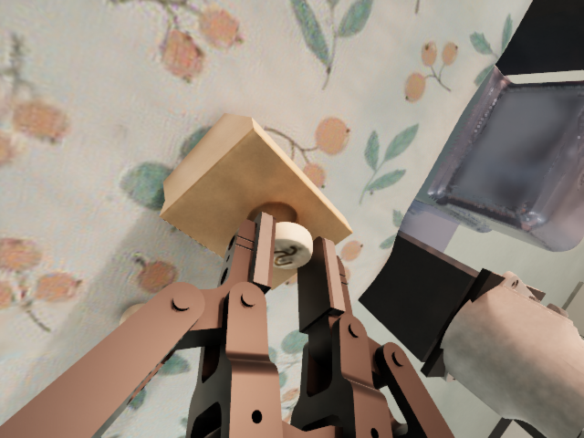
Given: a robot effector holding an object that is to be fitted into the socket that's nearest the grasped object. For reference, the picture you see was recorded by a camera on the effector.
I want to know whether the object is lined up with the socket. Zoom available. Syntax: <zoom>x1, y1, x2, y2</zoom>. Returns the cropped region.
<zoom>220, 150, 370, 300</zoom>
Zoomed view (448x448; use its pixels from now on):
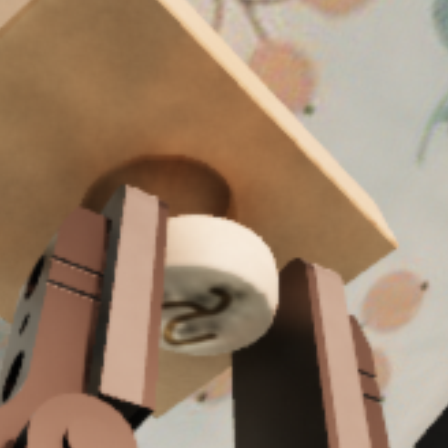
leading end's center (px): (200, 262)
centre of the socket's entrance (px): (157, 222)
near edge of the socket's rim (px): (142, 155)
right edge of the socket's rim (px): (236, 205)
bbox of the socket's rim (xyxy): [76, 153, 237, 283]
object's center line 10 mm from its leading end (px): (196, 314)
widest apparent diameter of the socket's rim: 161 px
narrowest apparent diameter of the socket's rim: 129 px
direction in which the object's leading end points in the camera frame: [0.05, -0.73, 0.68]
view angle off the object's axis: 51°
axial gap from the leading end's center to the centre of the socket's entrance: 12.3 mm
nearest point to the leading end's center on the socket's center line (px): (166, 267)
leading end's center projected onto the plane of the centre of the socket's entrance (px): (189, 216)
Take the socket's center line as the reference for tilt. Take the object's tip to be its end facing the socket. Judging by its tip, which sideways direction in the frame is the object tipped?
Right
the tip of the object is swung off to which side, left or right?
right
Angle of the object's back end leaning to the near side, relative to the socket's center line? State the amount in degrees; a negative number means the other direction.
-10
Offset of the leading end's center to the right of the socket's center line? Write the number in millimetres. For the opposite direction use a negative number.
+5.3
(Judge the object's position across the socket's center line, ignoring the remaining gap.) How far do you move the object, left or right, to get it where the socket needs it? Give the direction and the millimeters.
5.3 mm left
